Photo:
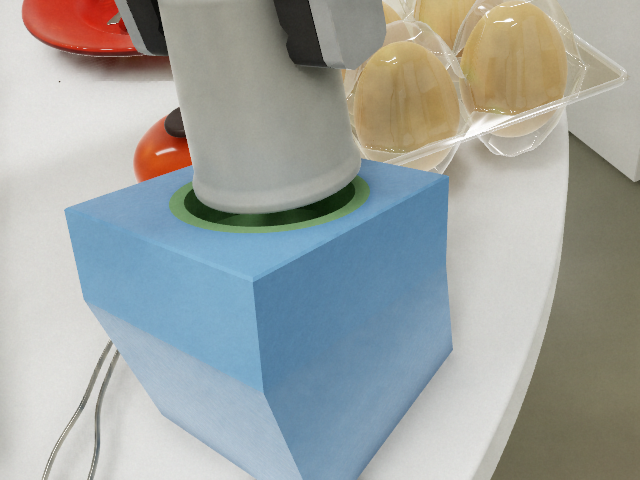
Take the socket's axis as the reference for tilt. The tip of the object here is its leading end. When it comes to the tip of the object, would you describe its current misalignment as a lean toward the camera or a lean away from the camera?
Away

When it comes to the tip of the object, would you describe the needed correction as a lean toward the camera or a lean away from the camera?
Toward

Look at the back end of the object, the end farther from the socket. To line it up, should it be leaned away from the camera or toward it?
Away

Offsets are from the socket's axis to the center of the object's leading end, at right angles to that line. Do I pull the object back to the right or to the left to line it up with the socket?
left

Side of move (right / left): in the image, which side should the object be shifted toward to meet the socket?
Left

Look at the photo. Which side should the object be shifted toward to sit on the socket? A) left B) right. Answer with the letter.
A

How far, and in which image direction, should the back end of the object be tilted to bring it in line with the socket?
6° to the right

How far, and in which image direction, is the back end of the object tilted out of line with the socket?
6° to the left

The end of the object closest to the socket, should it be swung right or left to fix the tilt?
It should be swung left.
